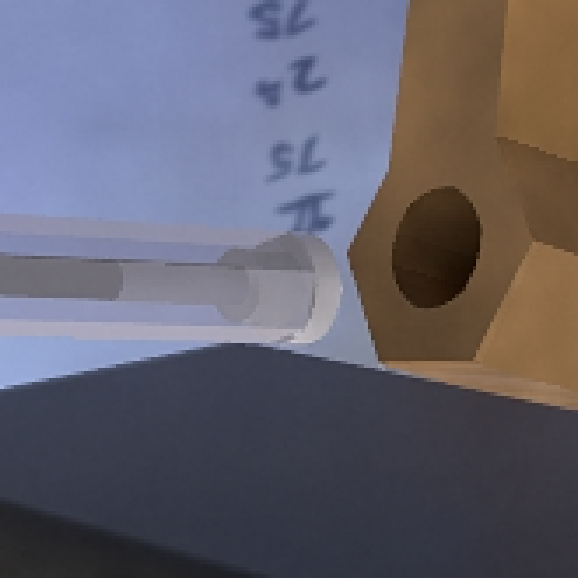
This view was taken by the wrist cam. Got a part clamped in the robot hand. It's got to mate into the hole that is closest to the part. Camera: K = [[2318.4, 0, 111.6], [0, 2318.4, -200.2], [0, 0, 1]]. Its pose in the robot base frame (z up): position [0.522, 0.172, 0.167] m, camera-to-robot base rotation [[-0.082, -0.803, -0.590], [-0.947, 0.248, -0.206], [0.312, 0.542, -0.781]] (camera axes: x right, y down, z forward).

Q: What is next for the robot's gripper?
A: Swing the part's rear end 10° up in the image and 2° away from the camera, pivoting on its leading end. Shift the part 5.5 mm up in the image and 4.3 mm away from the camera. Then slide it straight in.

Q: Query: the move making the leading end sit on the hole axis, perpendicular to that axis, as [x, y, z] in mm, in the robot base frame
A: [1.8, -1.5, -6.6]

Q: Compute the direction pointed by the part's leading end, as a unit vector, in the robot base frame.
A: [-0.54, -0.83, -0.13]

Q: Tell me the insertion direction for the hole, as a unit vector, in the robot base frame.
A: [-0.64, -0.77, 0.00]
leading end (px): (311, 288)
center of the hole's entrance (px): (435, 247)
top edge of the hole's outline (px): (452, 186)
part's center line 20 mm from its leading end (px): (86, 278)
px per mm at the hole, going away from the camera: 9.1
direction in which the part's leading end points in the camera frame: [0.79, 0.16, 0.59]
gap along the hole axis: 14.7 mm
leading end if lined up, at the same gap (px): (294, 202)
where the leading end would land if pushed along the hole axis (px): (455, 330)
